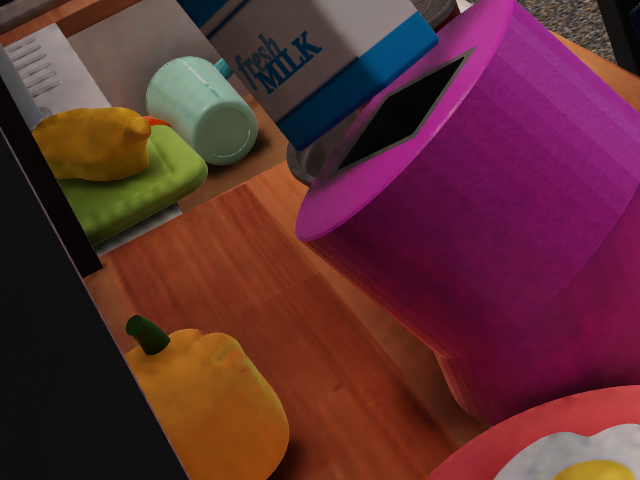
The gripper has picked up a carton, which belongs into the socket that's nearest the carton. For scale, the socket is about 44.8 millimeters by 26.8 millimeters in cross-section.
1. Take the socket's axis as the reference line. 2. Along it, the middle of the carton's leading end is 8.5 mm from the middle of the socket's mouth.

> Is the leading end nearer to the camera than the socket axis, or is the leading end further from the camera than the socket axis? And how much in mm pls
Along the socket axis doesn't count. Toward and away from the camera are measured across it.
further, 1.5 mm

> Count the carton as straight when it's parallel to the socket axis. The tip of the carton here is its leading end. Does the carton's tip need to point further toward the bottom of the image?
No

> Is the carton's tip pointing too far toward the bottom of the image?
Yes

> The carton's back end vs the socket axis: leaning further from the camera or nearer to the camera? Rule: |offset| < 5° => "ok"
further

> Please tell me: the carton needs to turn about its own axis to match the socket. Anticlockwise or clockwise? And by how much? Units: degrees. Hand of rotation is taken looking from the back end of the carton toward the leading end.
clockwise, 13°

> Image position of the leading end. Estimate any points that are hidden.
(368, 99)

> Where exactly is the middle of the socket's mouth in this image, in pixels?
(399, 114)

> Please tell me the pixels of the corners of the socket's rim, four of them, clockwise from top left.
(387, 97), (466, 55), (412, 134), (336, 170)

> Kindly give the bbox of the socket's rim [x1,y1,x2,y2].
[336, 55, 466, 170]

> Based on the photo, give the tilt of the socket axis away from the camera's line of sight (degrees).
78°
